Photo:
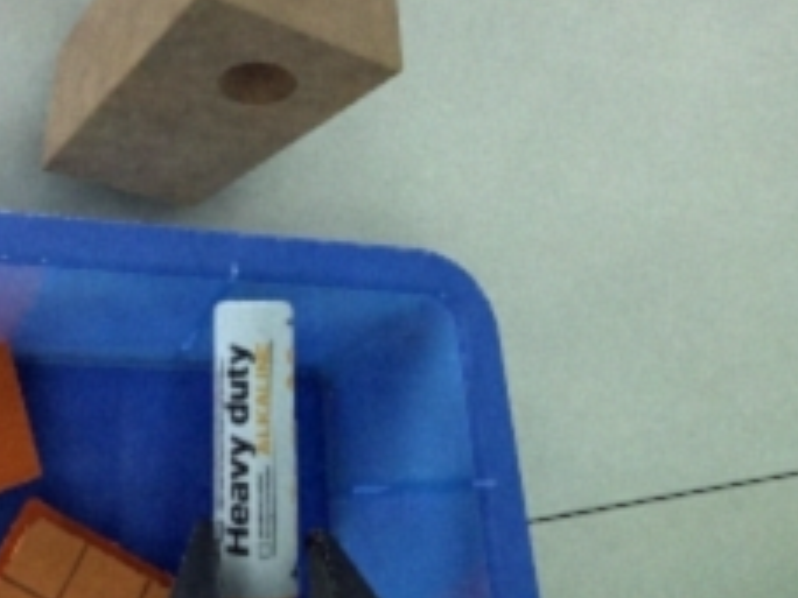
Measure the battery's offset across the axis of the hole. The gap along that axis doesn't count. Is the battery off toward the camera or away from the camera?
toward the camera
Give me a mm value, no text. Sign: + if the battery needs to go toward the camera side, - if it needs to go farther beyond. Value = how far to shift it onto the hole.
-2.1
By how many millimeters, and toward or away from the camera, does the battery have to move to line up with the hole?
2.1 mm away from the camera.
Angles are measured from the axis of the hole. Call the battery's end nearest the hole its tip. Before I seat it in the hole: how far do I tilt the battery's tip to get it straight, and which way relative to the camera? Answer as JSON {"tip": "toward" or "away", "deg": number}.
{"tip": "away", "deg": 11}
